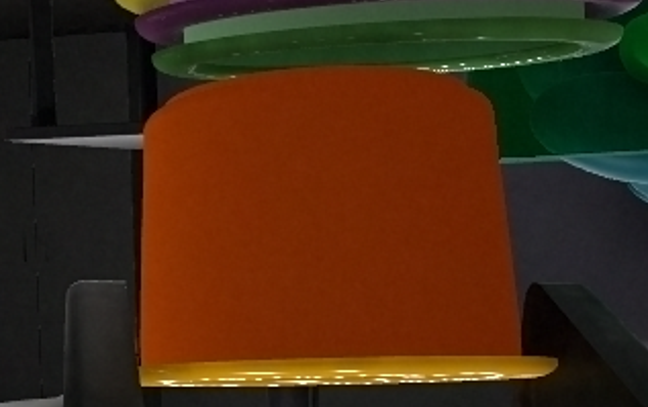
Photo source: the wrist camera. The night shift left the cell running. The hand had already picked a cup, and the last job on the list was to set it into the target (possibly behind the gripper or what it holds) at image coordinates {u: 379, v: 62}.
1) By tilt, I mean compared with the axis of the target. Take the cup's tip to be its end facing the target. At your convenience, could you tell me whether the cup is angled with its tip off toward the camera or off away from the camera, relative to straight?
Away

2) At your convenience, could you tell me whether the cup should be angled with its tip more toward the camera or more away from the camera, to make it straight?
Toward

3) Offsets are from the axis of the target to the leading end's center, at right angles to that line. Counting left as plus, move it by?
-8 mm

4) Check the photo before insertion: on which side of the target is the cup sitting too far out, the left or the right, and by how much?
The left, 8 mm

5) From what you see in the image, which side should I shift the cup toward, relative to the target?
The right
